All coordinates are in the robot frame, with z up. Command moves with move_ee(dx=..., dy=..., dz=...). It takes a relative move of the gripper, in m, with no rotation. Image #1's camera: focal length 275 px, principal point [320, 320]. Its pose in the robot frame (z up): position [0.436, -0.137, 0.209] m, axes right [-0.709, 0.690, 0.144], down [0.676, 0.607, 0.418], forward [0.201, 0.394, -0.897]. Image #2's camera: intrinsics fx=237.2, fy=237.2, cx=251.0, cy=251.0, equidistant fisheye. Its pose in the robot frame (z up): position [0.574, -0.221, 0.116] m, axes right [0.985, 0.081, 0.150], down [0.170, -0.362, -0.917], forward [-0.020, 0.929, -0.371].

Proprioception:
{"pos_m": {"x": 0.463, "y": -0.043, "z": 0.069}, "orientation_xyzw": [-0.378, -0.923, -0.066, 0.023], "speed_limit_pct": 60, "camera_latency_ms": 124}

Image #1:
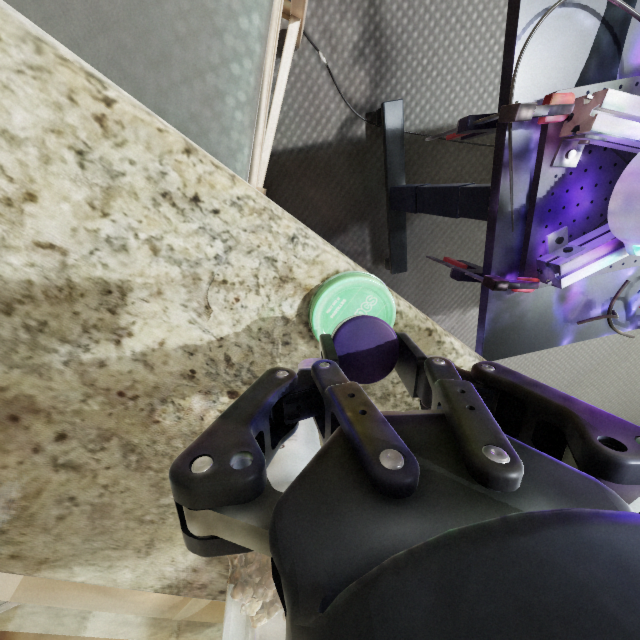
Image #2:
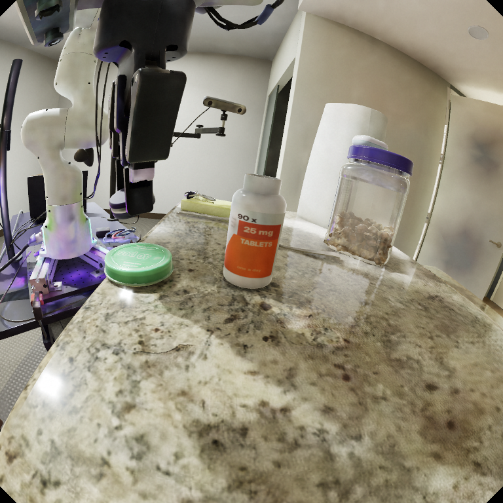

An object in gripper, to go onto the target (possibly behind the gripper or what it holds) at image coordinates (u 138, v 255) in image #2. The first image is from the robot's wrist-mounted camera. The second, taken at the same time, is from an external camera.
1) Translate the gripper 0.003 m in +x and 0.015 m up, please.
move_ee(dx=0.003, dy=0.000, dz=0.015)
